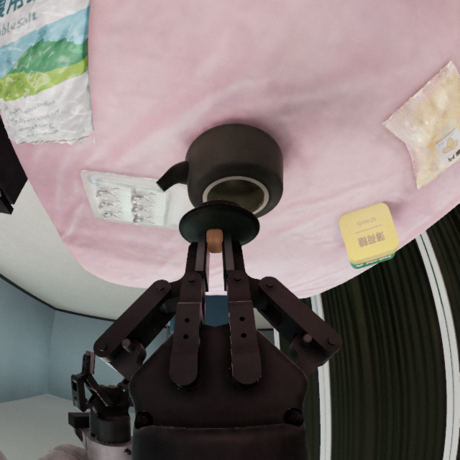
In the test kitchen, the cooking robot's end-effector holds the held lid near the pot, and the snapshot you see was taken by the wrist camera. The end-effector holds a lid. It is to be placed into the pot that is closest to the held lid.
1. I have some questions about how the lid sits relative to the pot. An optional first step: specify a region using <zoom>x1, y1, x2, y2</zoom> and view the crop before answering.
<zoom>100, 130, 270, 300</zoom>
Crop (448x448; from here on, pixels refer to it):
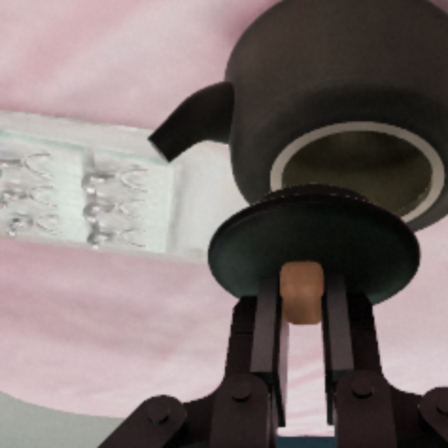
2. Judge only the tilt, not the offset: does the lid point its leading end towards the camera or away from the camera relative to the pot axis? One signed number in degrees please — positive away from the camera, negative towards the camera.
1
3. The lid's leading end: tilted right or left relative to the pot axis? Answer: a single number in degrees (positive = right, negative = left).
-1
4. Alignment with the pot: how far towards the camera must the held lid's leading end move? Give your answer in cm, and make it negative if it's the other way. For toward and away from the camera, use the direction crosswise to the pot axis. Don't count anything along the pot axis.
-1.1
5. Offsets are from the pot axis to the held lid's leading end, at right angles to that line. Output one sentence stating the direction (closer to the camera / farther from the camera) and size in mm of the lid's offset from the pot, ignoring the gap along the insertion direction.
The lid is 11 mm closer to the camera.
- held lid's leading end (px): (313, 229)
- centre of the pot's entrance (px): (357, 184)
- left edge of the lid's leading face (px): (242, 231)
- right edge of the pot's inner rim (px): (433, 183)
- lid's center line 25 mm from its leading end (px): (314, 304)
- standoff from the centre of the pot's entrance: 2.5 cm
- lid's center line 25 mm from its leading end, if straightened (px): (313, 305)
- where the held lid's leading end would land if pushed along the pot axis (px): (314, 163)
